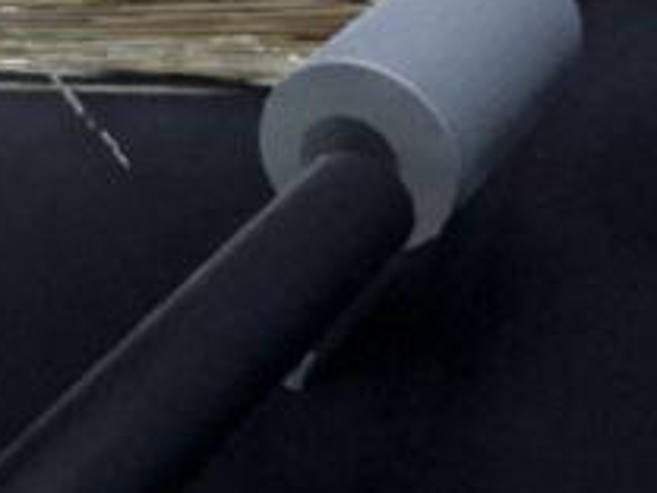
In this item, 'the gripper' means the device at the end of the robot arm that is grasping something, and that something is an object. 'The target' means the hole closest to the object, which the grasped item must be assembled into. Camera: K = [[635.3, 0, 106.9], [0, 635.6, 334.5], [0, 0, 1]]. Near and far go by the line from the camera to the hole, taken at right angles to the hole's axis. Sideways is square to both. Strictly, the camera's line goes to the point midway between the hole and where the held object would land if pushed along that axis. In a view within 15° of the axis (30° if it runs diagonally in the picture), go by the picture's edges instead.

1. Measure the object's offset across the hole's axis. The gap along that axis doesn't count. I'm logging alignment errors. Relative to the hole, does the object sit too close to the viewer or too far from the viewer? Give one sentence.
It sits too close to the viewer.
